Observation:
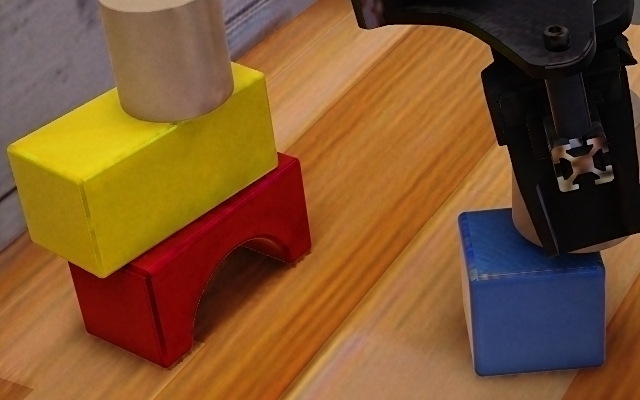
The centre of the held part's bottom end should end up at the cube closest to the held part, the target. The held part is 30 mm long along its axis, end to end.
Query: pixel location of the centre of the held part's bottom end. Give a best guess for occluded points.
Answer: [574, 217]
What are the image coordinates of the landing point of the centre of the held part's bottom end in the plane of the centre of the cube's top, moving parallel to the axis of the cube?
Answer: [574, 227]
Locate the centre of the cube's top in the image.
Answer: [528, 237]
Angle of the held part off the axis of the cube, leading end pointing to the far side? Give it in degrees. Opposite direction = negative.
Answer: 1
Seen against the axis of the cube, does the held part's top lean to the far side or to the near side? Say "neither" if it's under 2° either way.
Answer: neither
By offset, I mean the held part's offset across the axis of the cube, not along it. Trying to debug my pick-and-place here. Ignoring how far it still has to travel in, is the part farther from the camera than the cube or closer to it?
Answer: Farther
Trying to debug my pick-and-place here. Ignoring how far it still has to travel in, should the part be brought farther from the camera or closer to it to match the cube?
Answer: Closer
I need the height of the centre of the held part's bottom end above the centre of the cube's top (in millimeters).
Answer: 2.8 mm
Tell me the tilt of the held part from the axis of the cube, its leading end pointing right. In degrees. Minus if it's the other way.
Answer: -2
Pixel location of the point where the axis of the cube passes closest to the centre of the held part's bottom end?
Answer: [528, 227]
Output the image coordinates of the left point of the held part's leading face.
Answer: [511, 217]
